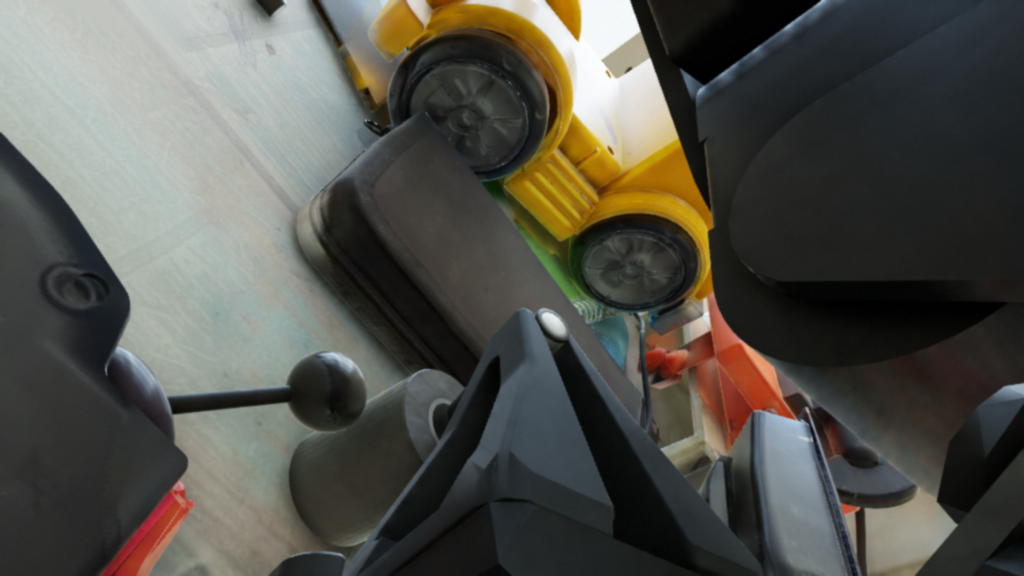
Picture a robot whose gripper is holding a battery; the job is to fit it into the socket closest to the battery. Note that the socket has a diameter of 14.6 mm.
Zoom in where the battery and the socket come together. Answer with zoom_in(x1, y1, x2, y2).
zoom_in(420, 400, 520, 500)
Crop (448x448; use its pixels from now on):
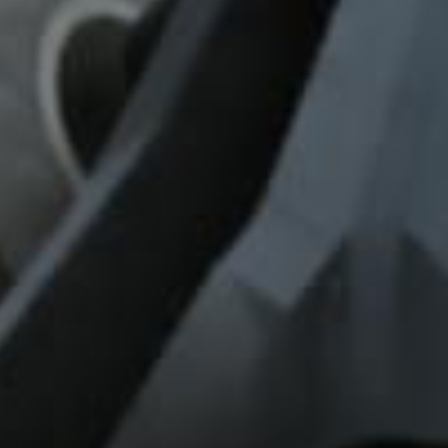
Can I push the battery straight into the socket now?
No. Tilt the battery's rear end 14° toward the bottom of the picture and 9° to the far side, pivoting on its leading end. Shift the battery 4 mm to the near side. Then guide it straight in.
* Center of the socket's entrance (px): (138, 125)
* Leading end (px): (177, 93)
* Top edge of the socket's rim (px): (85, 17)
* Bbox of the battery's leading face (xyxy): [109, 25, 244, 162]
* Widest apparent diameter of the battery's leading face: 160 px
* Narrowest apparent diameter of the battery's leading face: 108 px
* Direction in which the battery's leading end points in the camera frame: [-0.57, 0.64, 0.51]
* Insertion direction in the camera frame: [-0.78, 0.47, 0.42]
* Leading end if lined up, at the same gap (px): (151, 118)
